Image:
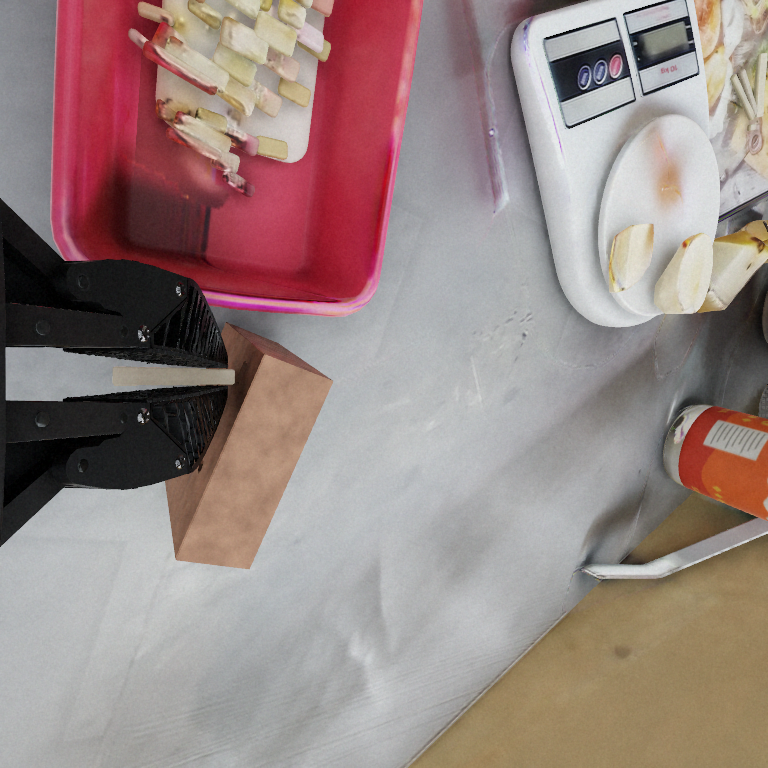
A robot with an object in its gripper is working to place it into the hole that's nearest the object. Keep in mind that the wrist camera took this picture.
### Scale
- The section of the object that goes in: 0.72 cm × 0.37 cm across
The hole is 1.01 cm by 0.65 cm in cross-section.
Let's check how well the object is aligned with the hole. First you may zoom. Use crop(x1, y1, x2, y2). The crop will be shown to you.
crop(160, 300, 290, 430)
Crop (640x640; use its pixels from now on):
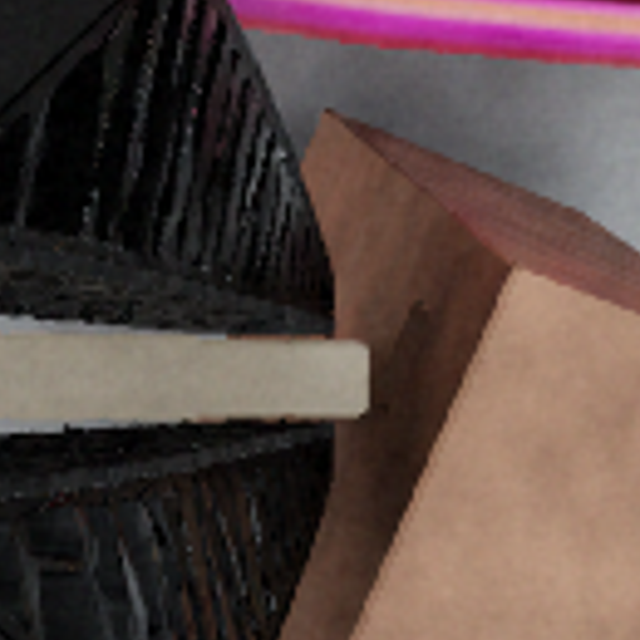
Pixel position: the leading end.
(364, 378)
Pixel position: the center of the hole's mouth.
(401, 354)
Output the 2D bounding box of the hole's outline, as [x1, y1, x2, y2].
[375, 297, 429, 413]
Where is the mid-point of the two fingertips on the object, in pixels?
(285, 378)
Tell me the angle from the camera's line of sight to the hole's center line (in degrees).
75
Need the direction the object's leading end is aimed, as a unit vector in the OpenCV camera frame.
[0.84, 0.00, 0.55]
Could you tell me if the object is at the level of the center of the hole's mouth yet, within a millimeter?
yes
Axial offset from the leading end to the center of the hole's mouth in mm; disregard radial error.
0.8 mm
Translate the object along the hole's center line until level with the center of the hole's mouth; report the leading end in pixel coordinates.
(373, 381)
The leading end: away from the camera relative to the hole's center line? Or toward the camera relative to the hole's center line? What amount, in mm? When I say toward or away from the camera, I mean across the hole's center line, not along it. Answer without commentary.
5.3 mm away
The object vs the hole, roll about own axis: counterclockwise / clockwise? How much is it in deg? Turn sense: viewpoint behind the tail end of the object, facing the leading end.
Unclear from this view: somewhere between 9° clockwise and 20° counterclockwise. I'd look again from closer, or from another side.
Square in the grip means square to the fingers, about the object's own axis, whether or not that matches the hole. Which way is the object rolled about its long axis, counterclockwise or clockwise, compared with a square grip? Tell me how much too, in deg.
Hard to tell from this view: somewhere between 20° clockwise and 9° counterclockwise. A closer look or another angle would help.
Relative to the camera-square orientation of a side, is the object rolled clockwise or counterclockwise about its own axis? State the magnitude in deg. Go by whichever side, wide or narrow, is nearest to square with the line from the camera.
Unclear from this view: probably between 9° clockwise and 20° counterclockwise. I'd look again from closer, or from another side.
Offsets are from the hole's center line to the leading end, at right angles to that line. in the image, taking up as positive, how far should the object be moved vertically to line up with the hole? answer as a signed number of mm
+3.1 mm
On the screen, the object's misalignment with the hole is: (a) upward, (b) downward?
(b) downward
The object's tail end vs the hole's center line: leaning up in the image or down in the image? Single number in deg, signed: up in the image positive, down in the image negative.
-19
